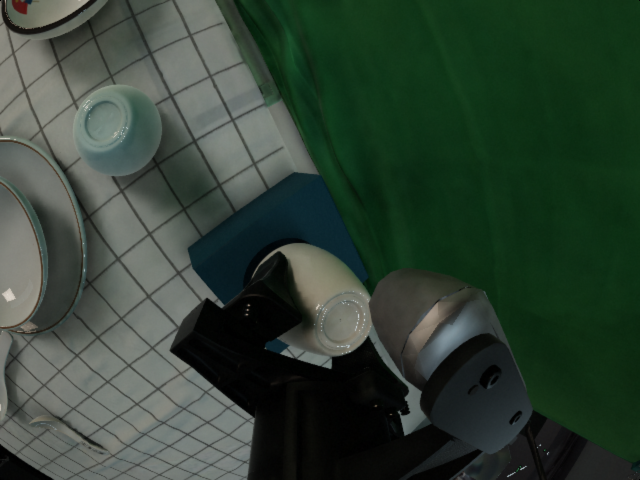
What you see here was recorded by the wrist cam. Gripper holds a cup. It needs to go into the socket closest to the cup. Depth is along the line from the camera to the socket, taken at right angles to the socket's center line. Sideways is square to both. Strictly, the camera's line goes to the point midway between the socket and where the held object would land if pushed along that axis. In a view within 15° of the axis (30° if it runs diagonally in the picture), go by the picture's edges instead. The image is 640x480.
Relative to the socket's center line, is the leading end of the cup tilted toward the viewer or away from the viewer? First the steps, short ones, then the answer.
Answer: If it were straight, the cup would be seen about 37° from end-on
It's seen about 26° from end-on
Its rear end leans 37 - 26 = 11° toward the viewer, so its leading end points away from the viewer
=> Away
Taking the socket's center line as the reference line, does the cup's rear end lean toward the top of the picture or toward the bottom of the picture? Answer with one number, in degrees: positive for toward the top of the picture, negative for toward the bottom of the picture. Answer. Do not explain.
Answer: 4
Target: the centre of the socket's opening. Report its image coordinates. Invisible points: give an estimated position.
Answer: (285, 280)
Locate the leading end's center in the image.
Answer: (295, 289)
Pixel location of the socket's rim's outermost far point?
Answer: (310, 303)
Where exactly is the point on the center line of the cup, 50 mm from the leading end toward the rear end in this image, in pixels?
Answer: (324, 309)
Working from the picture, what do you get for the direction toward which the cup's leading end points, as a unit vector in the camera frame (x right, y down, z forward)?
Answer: [-0.44, -0.09, 0.89]
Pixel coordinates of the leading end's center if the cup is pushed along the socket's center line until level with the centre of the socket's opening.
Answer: (283, 278)
